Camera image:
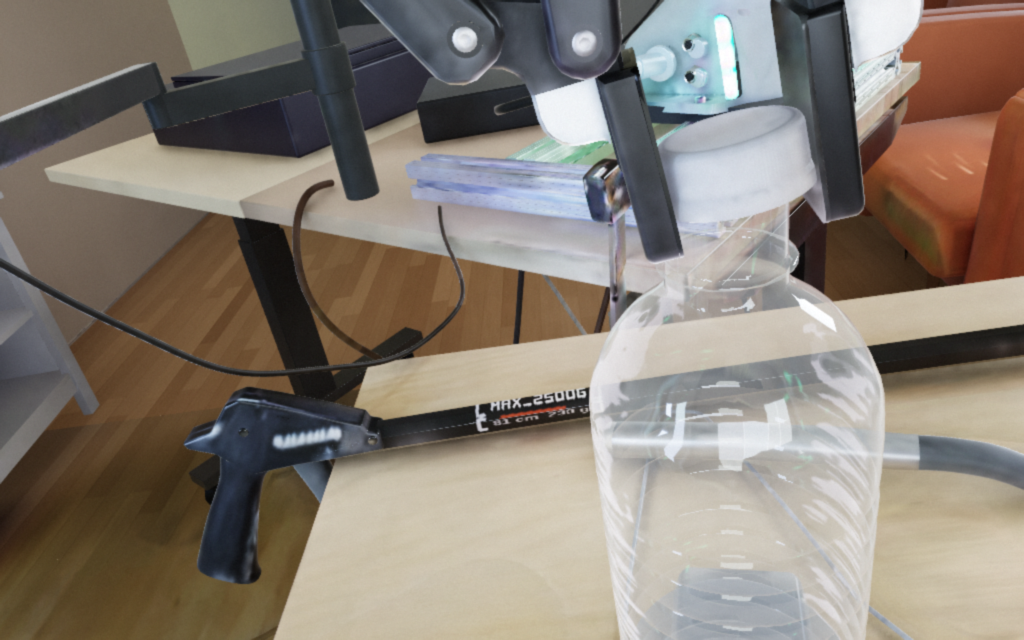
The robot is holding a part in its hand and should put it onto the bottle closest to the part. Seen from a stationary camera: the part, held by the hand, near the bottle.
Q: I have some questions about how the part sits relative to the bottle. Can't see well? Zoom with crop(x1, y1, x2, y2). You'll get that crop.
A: crop(580, 50, 910, 380)
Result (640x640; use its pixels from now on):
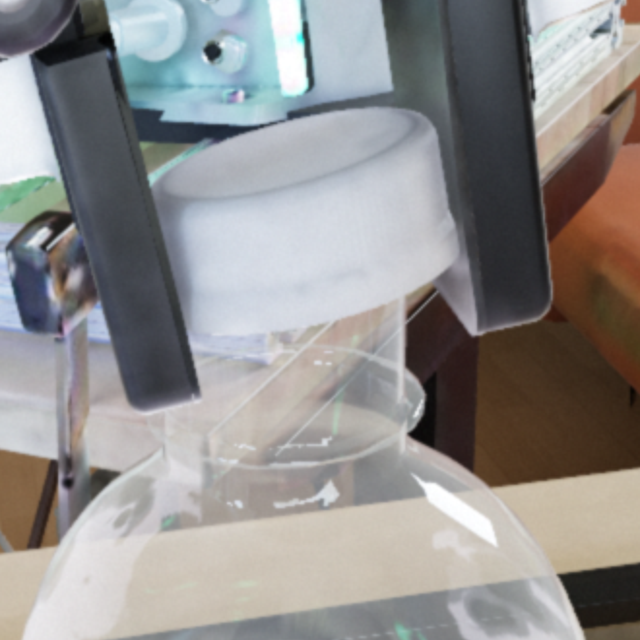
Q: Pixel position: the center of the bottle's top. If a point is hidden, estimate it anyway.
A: (280, 391)
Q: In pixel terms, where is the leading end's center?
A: (305, 275)
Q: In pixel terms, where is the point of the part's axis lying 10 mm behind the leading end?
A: (286, 176)
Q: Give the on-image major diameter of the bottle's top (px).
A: 280 px
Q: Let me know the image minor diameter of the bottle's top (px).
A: 115 px
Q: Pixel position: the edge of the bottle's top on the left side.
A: (142, 397)
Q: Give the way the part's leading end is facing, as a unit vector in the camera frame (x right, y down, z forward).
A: [0.31, 0.86, 0.40]
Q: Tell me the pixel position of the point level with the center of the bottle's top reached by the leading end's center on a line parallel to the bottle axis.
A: (308, 391)
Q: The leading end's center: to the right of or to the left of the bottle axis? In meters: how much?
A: right, 0.003 m
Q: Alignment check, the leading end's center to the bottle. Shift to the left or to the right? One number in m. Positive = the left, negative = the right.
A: +0.003
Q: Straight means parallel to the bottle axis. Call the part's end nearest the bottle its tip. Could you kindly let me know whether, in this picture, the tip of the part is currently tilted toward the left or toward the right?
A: The tip is tilted toward the right.
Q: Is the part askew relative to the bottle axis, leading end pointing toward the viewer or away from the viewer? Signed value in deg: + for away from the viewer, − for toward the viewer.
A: -2
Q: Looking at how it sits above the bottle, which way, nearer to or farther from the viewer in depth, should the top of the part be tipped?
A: Toward the viewer
